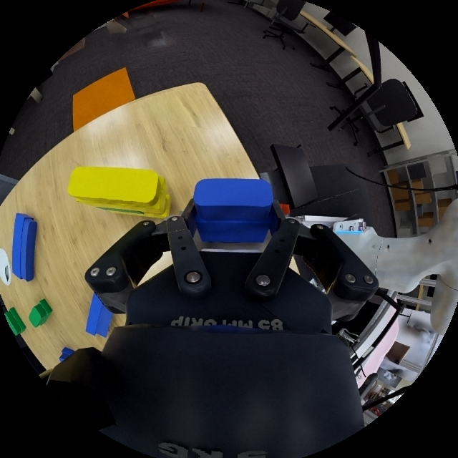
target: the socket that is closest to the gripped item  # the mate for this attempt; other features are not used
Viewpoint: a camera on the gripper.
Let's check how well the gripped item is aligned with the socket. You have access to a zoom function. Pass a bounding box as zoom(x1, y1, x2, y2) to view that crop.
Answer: zoom(140, 140, 270, 270)
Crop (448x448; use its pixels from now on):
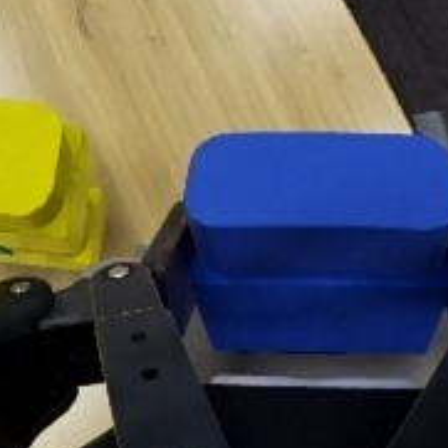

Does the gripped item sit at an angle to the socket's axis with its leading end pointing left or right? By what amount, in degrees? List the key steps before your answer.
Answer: Leading end at (320, 305)
50 mm back along its center line: (321, 199)
If it were straight, that would be at (323, 189)
The difference has a component of 1.9 px left
At about 4.35 px/mm, that's 1.9 / 4.35 = 0.4 mm
Its tail end leans asin(0.4 / 50) = 0° that way
=> 0°

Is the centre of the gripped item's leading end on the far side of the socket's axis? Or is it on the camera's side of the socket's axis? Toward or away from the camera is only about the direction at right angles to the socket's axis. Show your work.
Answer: Leading end at (320, 305), socket at (320, 306)
Gap along the axis ≈ 6.2 mm
Pushed straight in, it lands at (320, 315)
Its miss has a component of 9.9 px towards the camera
Scale that way ≈ 2.71 px/mm
Offset = 9.9 / 2.71 = 3.7 mm
=> Camera's side

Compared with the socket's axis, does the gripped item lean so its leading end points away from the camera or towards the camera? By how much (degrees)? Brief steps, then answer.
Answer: If it were straight, the gripped item would be seen about 32° from end-on
It's seen about 29° from end-on
Its tail end leans 32 - 29 = 3° towards the camera, so its leading end points away from the camera
=> Away, 3°

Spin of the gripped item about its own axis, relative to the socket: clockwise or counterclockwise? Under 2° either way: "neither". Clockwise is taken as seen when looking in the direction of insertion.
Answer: neither

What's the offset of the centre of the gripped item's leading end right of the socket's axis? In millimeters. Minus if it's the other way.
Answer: 0.1

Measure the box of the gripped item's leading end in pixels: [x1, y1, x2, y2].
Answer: [212, 261, 427, 353]

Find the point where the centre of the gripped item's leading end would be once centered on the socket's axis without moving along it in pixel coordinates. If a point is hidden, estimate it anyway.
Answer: (320, 295)

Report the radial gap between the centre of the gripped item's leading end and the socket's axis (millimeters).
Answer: 3.6 mm
